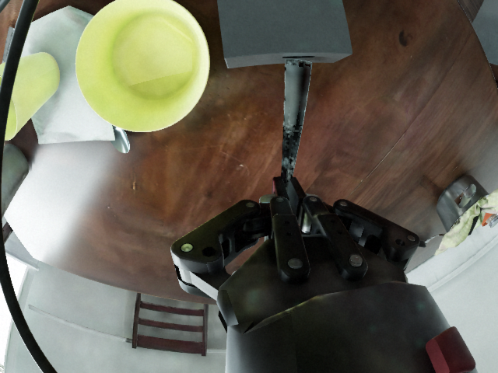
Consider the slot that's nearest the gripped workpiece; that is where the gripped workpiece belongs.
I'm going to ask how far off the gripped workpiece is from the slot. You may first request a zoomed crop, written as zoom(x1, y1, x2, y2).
zoom(230, 20, 370, 160)
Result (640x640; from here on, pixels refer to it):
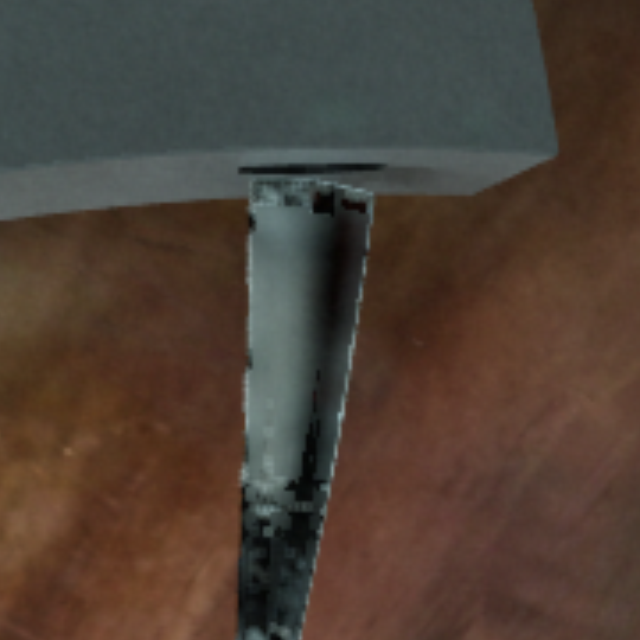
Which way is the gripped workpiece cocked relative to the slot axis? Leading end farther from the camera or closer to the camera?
closer
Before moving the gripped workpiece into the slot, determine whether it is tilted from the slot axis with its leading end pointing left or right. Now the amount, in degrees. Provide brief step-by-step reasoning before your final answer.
Leading end at (311, 178)
50 mm back along its center line: (284, 507)
If it were straight, that would be at (347, 518)
The difference has a component of 63.3 px left
At about 6.67 px/mm, that's 63.3 / 6.67 = 9.5 mm
Its back end leans asin(9.5 / 50) = 11° that way, so its leading end points right
=> 11° right
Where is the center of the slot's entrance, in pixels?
(310, 169)
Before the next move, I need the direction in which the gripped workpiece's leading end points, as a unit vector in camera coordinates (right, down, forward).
[0.03, -0.86, -0.50]
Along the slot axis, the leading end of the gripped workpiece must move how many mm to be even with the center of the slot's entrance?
1.8 mm
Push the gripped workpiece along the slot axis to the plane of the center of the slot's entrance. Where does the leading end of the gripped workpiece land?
(310, 167)
